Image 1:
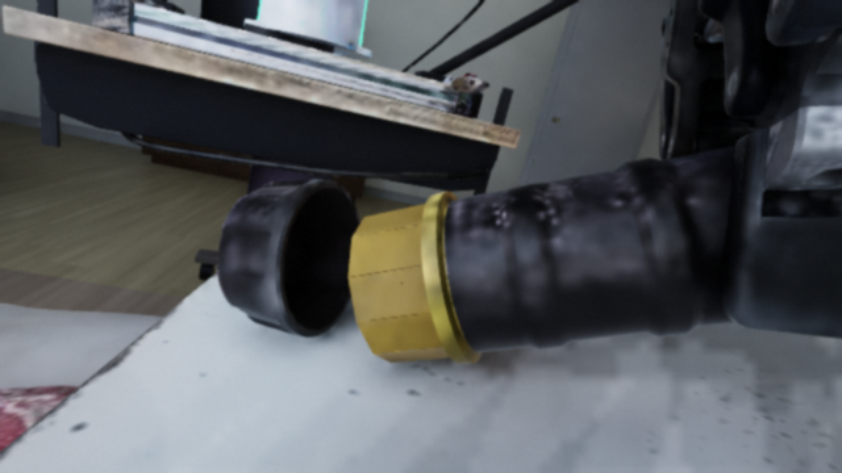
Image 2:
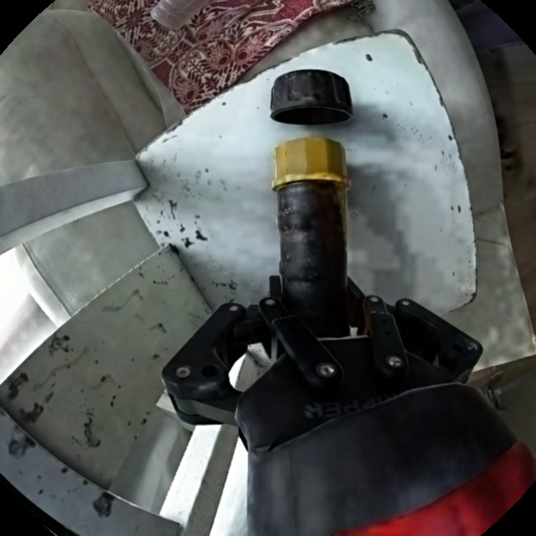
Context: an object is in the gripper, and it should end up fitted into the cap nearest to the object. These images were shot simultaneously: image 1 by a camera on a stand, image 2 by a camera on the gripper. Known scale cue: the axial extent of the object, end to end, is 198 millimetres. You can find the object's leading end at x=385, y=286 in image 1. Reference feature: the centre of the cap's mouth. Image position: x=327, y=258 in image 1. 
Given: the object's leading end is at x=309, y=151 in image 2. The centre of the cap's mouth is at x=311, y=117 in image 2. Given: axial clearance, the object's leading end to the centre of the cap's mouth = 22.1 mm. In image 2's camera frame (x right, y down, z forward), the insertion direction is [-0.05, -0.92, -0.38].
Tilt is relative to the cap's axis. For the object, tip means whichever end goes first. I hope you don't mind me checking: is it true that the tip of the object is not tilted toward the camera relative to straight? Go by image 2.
Yes
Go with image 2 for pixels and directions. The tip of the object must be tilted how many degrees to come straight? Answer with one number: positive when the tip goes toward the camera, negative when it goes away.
+15°
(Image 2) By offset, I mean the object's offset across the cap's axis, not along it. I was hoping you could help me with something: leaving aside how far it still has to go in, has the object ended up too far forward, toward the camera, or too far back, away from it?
back
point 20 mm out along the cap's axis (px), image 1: x=382, y=265
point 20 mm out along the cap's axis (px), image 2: x=313, y=147
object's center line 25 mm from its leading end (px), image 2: x=311, y=187
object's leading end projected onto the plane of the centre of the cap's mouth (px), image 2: x=307, y=119
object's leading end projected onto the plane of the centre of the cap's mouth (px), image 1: x=323, y=277
